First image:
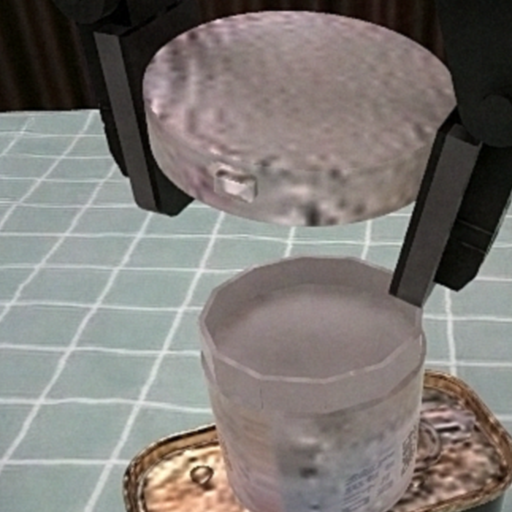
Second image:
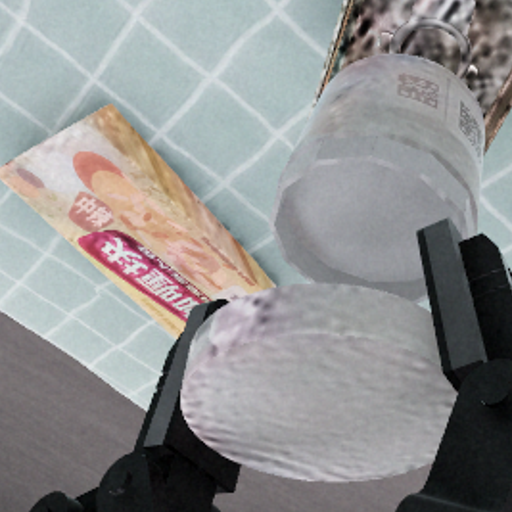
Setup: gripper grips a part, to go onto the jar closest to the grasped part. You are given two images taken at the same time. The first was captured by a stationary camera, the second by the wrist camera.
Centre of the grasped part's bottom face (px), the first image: [302, 134]
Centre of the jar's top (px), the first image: [311, 311]
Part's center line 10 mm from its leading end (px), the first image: [303, 83]
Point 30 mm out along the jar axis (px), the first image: [304, 181]
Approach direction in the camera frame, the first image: [0.02, 0.79, 0.61]
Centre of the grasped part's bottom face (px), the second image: [327, 370]
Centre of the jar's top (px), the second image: [367, 239]
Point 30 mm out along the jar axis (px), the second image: [339, 337]
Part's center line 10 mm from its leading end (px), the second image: [325, 416]
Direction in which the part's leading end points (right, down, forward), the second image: [0.04, -0.74, 0.68]
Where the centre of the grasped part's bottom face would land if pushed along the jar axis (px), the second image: [366, 237]
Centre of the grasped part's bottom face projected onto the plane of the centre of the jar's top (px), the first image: [312, 309]
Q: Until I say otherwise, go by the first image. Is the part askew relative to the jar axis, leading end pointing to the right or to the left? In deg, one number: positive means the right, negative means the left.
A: -4.5
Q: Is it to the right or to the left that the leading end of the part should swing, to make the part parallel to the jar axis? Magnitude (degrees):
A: Right, 4.5°
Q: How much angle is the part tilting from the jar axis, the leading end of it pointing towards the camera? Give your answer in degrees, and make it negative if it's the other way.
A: -10.4
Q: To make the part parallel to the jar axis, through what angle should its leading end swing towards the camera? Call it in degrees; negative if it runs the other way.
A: 10.4
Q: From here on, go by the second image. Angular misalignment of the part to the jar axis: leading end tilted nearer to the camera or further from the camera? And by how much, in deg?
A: Nearer, 0.1°
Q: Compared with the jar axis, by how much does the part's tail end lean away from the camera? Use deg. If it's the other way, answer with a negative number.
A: 0.1
